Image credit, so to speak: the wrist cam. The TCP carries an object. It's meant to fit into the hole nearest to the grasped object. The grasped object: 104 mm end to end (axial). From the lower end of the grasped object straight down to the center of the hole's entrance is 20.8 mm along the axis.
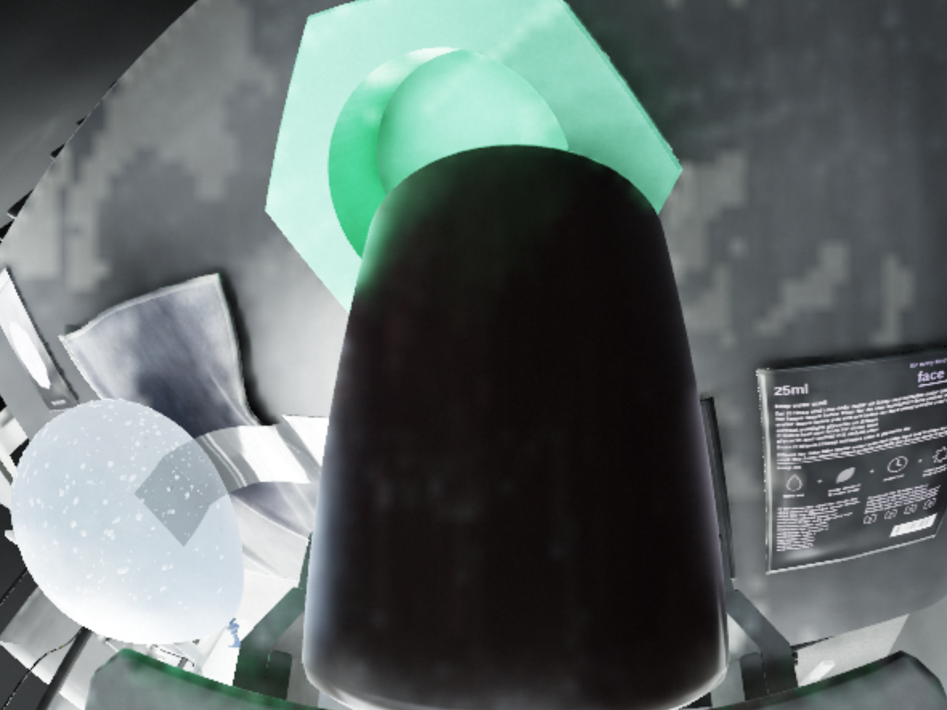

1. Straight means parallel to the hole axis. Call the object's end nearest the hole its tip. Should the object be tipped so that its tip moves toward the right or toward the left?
Its tip should move toward the right.
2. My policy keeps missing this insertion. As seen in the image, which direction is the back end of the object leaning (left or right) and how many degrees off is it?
Right, 10 degrees
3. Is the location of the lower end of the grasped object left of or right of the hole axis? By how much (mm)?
28.1 mm right
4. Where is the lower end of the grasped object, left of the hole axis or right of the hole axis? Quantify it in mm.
28.1 mm right
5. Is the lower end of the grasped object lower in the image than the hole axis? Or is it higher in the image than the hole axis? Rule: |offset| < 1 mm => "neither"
Lower
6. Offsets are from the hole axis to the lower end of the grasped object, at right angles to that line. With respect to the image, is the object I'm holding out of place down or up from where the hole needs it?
down
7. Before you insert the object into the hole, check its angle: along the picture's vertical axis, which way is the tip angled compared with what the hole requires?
Up
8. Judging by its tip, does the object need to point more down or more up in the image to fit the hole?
down
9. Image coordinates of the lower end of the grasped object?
[516, 265]
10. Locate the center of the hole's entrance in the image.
[441, 186]
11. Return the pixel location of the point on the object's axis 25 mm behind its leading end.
[516, 345]
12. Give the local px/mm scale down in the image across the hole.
3.1
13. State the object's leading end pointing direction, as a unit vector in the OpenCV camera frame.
[-0.01, -0.81, 0.58]
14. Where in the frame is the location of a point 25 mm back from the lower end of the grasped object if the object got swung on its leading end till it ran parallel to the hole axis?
[495, 308]
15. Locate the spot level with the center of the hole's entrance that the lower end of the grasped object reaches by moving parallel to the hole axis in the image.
[530, 238]
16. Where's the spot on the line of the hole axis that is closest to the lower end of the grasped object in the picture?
[416, 205]
